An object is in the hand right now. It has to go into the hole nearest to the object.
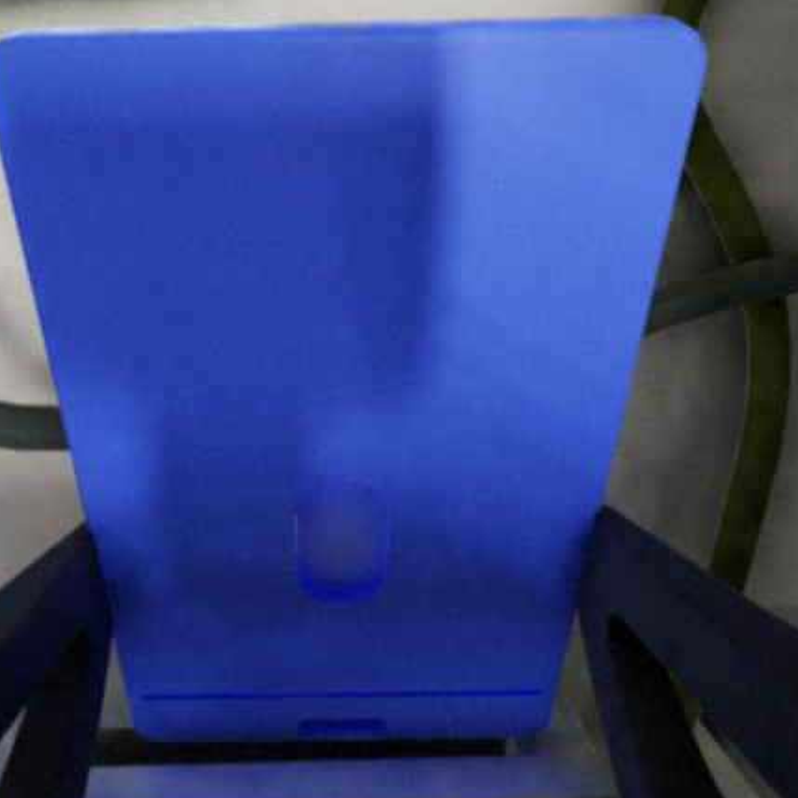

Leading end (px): (341, 730)
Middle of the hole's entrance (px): (299, 741)
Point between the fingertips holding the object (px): (341, 546)
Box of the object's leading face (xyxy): [149, 716, 534, 744]
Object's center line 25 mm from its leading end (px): (341, 631)
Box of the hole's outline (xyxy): [75, 718, 520, 766]
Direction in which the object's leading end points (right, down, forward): [0.02, 0.83, 0.56]
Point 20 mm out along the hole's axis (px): (297, 638)
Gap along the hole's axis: 2.6 mm
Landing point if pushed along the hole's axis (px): (341, 743)
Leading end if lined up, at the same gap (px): (298, 729)
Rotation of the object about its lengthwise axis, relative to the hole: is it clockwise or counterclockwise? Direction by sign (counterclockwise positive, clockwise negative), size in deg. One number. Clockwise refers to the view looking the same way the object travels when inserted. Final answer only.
-1.7
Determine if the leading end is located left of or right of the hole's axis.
Right
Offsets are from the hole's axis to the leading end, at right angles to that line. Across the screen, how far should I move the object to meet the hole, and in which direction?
7.2 mm to the left
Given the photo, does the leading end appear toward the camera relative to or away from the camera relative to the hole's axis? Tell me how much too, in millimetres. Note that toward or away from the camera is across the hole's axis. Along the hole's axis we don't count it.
0.4 mm toward
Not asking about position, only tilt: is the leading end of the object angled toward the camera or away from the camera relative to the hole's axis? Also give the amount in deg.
18.7° away
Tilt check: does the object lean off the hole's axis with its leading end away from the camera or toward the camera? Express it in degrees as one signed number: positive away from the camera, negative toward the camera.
18.7
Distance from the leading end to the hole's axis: 7.3 mm
